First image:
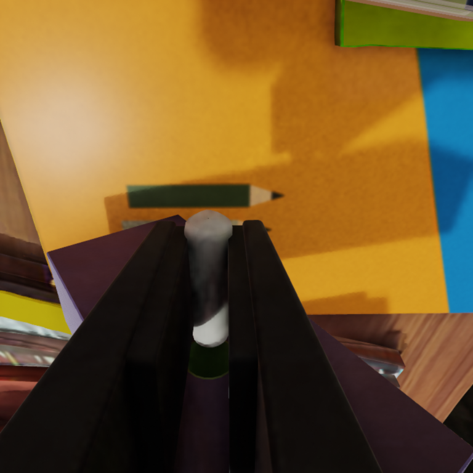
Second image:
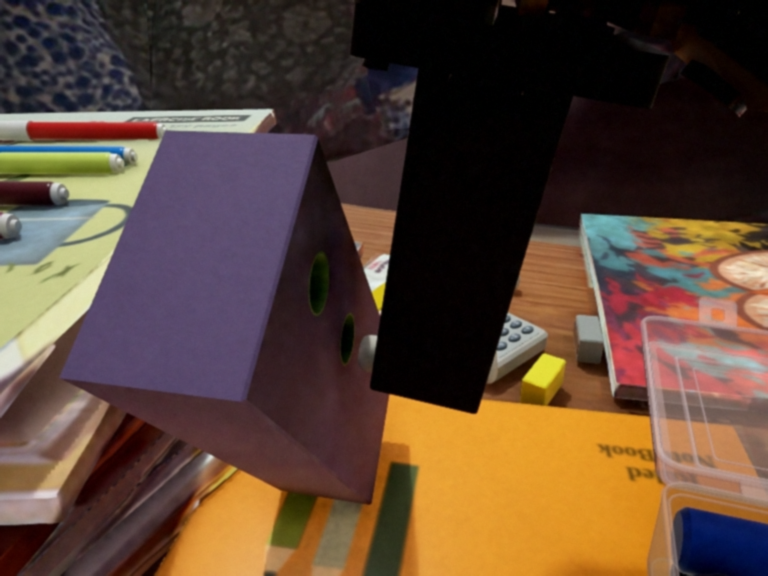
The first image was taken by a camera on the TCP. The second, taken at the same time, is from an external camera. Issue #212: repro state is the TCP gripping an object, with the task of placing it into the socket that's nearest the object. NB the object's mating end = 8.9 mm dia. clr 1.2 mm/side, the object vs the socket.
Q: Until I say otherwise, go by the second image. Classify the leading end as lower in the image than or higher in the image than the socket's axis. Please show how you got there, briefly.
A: Leading end at (359, 352), socket at (347, 339)
Gap along the axis ≈ 2.6 mm
Pushed straight in, it lands at (348, 351)
Its miss has a component of 12.4 px down in the image
Scale that way ≈ 4.31 px/mm
Offset = 12.4 / 4.31 = 2.9 mm
Answer: Lower

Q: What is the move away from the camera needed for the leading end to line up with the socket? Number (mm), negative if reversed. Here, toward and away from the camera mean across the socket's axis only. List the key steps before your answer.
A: The second image: leading end at (359, 352), socket at (347, 339)
The first image: leading end at (210, 337), socket at (209, 356)
Let g be the gap along the axis, d the offset away from the second image's camera, and s the offset downward in the second image
s ≈ 2.9 mm
In the second image it looks 3.0 mm out along the axis: 0.97 g + 0.25 d = 3.0
In the first image it looks 0.3 mm across the axis (right is positive): -0.8 d + 0.6 s = 0.3
Solving: g = 2.6 mm, d = 1.8 mm
Answer: -1.8

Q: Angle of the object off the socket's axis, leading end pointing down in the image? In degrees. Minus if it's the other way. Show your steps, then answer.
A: Leading end at (359, 352)
30 mm back along its center line: (489, 363)
If it were straight, that would be at (488, 366)
The difference has a component of 3.2 px up in the image
At about 4.51 px/mm, that's 3.2 / 4.51 = 0.7 mm
Its rear end leans asin(0.7 / 30) = 1° that way, so its leading end points down in the image
Answer: 1

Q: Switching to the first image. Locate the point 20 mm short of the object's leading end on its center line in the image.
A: (209, 268)

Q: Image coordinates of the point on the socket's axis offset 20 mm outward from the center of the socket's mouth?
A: (209, 288)

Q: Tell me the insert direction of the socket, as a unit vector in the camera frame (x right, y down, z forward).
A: [-0.03, 0.86, 0.51]

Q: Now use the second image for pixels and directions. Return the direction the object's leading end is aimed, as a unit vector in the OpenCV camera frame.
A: [-0.98, -0.06, 0.20]

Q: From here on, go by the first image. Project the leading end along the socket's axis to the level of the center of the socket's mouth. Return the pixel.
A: (210, 345)
